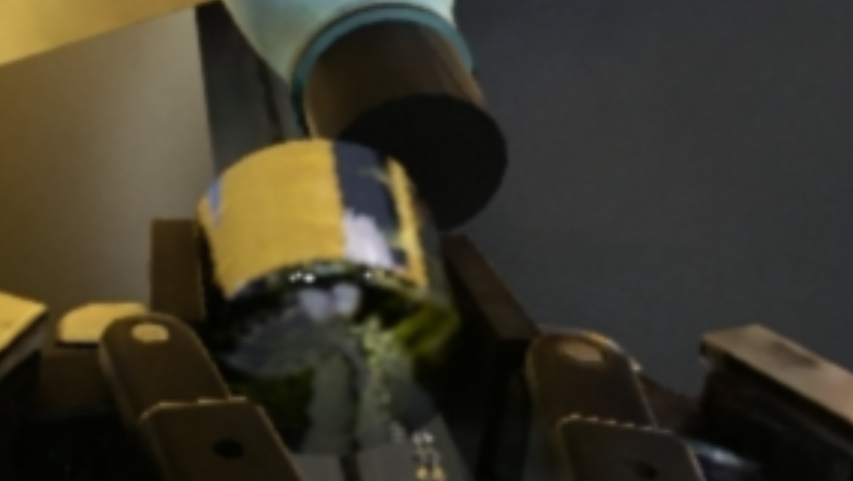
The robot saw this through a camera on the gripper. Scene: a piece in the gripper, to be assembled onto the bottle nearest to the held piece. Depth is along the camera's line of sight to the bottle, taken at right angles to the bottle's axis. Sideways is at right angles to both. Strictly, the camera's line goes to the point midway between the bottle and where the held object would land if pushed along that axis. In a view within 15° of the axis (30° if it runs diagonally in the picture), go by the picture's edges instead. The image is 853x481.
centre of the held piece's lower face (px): (310, 234)
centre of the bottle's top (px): (415, 171)
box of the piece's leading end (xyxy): [192, 138, 432, 319]
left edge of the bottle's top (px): (325, 197)
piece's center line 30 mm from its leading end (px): (328, 375)
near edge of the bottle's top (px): (394, 97)
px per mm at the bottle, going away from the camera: 4.3
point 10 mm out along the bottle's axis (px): (428, 204)
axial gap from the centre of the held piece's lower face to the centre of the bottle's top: 22 mm
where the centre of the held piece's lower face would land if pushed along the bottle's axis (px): (293, 158)
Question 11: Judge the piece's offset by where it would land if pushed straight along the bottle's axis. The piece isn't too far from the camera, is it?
No, it isn't.
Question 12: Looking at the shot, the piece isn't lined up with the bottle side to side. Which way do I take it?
Right
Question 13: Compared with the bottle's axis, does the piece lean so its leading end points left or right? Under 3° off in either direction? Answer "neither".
right
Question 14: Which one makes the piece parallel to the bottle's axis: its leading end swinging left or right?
left
